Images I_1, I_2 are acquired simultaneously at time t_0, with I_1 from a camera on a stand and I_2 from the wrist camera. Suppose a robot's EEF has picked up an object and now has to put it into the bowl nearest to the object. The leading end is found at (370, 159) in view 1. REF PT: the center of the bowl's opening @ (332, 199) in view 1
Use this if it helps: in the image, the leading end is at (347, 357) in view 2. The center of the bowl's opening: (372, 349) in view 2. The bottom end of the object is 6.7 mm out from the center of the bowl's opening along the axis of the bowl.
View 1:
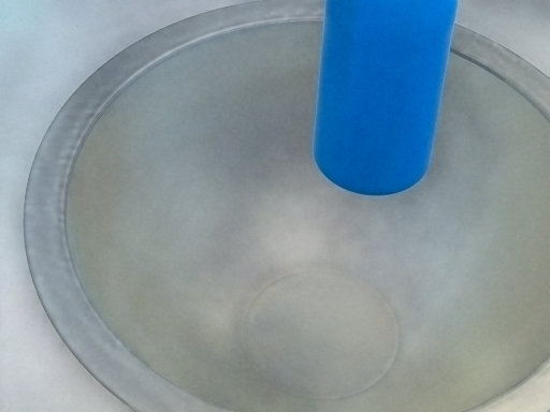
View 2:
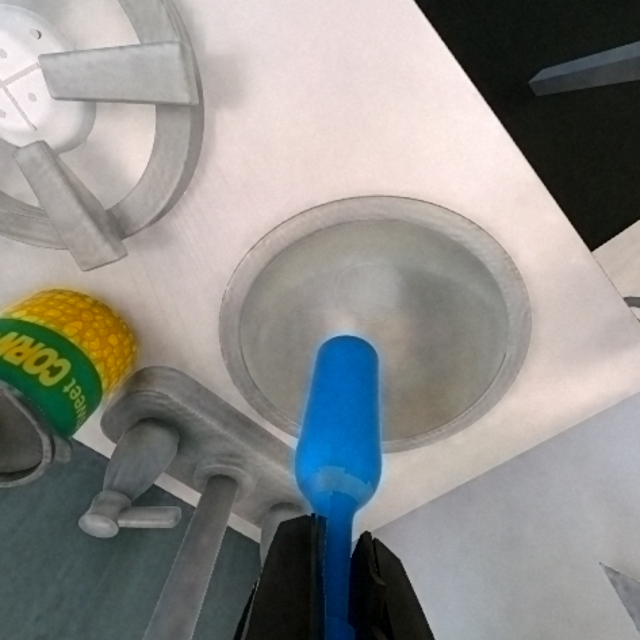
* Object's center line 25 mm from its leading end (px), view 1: (380, 87)
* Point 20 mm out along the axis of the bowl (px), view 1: (338, 149)
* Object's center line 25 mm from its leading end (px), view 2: (344, 397)
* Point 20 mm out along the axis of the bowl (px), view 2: (375, 377)
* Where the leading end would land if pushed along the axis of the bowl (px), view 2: (347, 348)
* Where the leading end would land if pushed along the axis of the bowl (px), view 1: (368, 175)

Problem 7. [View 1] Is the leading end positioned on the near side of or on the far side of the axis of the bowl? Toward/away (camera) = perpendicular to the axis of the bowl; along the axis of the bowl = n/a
Far side

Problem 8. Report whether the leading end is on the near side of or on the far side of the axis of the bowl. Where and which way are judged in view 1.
Far side

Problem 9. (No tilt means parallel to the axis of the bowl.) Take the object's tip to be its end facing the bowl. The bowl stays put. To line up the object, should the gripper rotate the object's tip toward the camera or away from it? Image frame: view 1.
Rotate the tip 5° away from the camera.

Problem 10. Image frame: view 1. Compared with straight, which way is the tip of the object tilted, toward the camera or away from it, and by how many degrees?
Toward the camera, 5°
